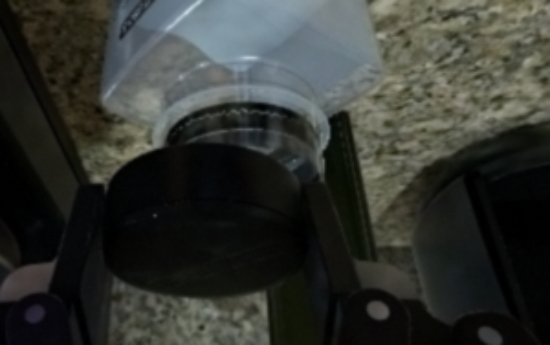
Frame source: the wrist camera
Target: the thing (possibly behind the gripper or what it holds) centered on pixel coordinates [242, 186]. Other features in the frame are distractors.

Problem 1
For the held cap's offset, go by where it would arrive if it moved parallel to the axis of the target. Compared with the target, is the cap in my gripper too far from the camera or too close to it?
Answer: It's too close to the camera.
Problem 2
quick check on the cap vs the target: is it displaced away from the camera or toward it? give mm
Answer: toward the camera, 6.9 mm
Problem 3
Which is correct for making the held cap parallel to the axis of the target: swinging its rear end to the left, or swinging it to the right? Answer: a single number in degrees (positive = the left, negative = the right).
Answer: 1
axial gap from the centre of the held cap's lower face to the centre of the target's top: 6.7 mm
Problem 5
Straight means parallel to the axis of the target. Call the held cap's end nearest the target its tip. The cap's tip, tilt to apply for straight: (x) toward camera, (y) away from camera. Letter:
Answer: x
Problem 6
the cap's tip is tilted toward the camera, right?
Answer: no
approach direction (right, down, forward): [0.02, -0.80, 0.60]
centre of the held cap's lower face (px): x=202, y=197
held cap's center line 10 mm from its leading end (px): x=203, y=229
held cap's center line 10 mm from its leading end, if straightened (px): x=203, y=230
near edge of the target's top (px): x=243, y=143
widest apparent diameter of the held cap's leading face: 193 px
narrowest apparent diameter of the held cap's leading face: 99 px
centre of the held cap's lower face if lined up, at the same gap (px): x=243, y=207
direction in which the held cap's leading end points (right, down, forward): [0.02, -0.76, 0.65]
